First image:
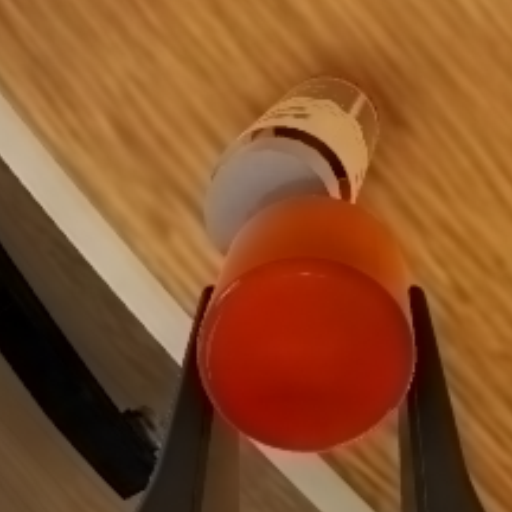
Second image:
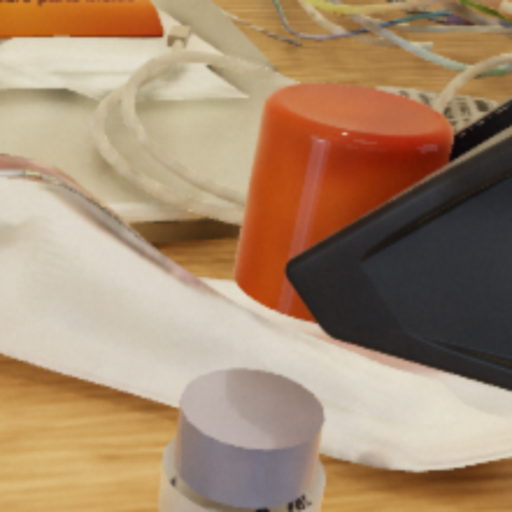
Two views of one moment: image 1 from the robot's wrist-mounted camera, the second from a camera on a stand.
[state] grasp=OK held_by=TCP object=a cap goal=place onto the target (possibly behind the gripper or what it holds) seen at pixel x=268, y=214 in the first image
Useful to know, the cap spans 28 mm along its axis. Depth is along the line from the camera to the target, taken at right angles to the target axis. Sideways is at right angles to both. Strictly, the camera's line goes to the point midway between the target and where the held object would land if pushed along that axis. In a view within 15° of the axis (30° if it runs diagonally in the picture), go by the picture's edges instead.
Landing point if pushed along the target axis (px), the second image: (304, 386)
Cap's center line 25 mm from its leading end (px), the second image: (358, 125)
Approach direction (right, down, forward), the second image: [-0.05, 0.83, 0.55]
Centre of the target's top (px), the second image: (252, 406)
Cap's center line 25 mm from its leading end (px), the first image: (310, 356)
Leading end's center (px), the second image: (322, 287)

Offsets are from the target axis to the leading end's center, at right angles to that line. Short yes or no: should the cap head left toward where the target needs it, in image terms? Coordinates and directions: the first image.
Yes
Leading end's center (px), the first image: (314, 282)
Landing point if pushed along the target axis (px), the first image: (327, 244)
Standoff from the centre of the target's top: 18 mm
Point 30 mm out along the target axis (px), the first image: (231, 277)
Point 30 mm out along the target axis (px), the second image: (279, 229)

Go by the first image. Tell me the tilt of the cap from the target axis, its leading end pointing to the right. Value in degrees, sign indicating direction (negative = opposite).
-5

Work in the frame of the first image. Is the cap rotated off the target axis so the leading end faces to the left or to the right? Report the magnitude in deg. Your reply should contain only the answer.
Left, 5°

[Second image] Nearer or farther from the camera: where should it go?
nearer

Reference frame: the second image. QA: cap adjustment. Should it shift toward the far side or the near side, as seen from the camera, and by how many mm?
Near side, 8 mm
